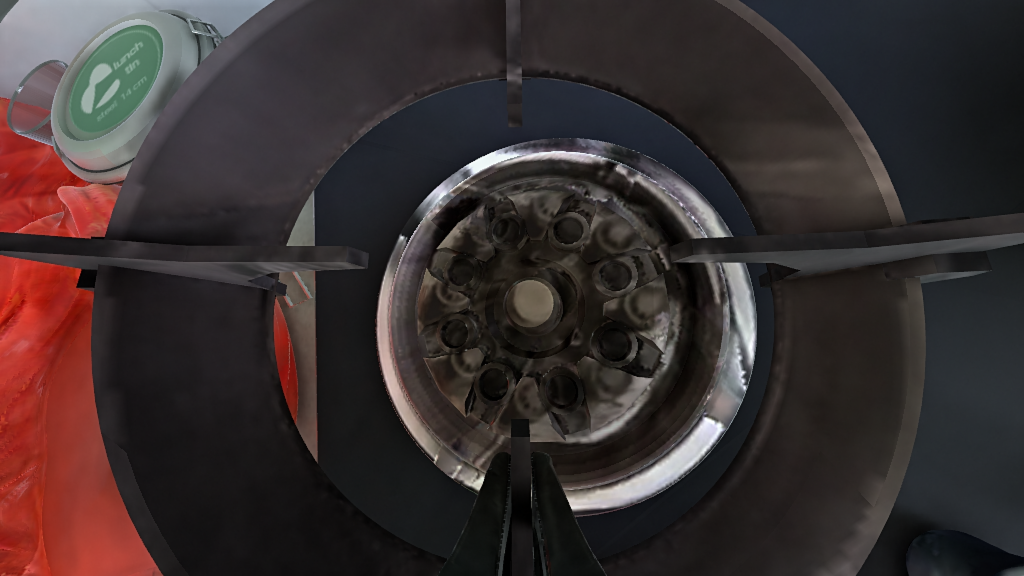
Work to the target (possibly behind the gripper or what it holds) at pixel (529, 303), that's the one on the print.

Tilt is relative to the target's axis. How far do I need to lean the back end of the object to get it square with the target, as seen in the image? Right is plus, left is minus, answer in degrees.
-10°
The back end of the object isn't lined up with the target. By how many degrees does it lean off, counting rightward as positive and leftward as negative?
+10°
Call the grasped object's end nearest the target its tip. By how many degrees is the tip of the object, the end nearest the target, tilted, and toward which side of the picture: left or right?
10° to the left
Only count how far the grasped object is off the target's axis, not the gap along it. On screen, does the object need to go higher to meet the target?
No
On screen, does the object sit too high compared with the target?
Yes
